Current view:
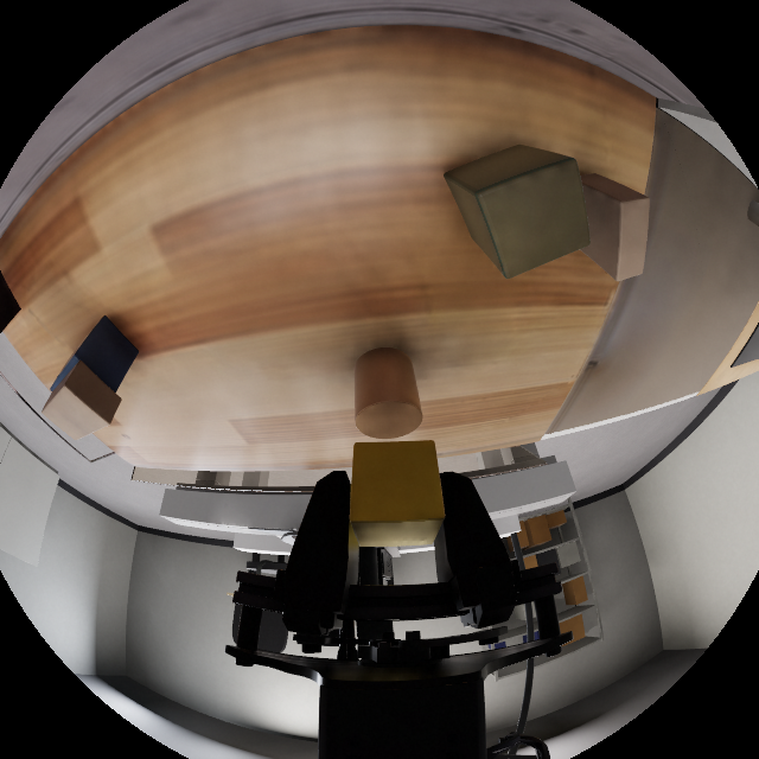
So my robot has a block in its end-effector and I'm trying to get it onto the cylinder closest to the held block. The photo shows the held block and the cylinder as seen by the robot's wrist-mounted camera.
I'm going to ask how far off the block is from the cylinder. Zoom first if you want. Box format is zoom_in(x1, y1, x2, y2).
zoom_in(260, 340, 470, 550)
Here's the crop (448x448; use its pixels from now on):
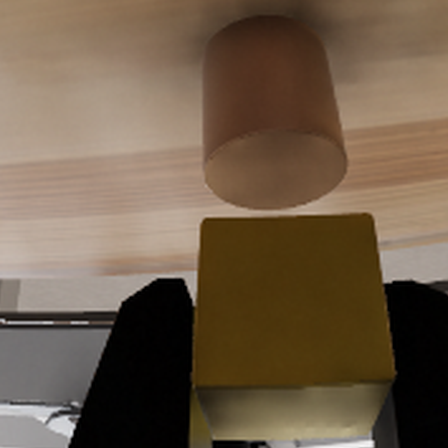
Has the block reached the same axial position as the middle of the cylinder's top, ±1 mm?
No
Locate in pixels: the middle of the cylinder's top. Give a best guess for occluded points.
(276, 174)
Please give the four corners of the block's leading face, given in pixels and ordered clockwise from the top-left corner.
(199, 214), (374, 209), (356, 296), (215, 301)
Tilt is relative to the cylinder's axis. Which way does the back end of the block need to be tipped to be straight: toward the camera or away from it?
The back end needs to be tipped away from the camera.
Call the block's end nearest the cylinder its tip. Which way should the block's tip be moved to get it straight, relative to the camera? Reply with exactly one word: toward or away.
toward
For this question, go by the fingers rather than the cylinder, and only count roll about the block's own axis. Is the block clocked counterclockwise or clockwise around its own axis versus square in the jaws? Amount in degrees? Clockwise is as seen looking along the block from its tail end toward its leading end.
1 degree clockwise
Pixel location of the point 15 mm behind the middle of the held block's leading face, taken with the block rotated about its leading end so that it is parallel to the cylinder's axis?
(295, 341)
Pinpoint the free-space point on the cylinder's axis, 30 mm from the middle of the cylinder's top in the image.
(292, 322)
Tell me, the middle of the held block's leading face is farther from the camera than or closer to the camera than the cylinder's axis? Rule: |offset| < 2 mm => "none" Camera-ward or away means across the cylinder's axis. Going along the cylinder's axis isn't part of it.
none
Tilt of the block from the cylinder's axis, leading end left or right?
Right
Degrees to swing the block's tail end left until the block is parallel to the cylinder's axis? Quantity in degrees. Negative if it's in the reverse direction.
-3
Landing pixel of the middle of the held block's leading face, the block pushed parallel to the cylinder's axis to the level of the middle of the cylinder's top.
(277, 175)
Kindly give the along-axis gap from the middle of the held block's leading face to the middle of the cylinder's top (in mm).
18.3
